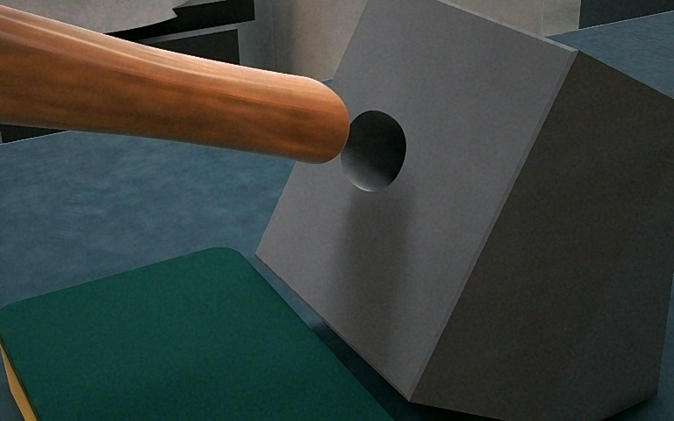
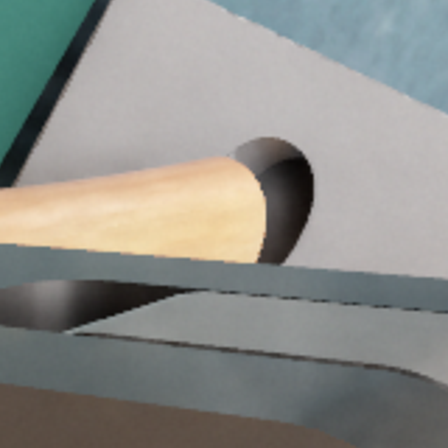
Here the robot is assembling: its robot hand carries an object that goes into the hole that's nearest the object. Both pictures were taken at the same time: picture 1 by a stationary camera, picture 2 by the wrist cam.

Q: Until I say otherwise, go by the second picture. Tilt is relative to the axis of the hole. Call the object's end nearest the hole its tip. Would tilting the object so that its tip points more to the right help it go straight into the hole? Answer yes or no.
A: no
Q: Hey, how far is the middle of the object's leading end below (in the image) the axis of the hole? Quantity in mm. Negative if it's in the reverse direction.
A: 6.9
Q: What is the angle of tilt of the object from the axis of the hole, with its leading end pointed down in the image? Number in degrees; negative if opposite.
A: -11
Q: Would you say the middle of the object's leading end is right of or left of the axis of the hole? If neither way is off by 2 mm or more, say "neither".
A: neither
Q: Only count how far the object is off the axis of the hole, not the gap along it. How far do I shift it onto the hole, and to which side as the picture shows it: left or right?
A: 1.0 mm to the right
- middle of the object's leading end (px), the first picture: (311, 120)
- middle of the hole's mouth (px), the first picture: (371, 150)
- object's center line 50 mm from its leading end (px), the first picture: (157, 94)
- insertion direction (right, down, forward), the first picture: [0.77, 0.25, 0.58]
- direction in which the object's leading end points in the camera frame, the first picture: [0.64, 0.05, 0.76]
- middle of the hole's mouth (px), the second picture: (251, 211)
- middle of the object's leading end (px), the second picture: (211, 234)
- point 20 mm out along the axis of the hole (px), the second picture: (224, 198)
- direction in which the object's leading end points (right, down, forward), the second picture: [0.51, 0.04, 0.86]
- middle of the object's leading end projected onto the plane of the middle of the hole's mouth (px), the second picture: (247, 248)
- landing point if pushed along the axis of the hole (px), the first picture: (388, 149)
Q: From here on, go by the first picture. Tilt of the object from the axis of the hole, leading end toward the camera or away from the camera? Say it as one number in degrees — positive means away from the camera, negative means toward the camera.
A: 15
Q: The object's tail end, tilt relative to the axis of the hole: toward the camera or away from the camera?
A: toward
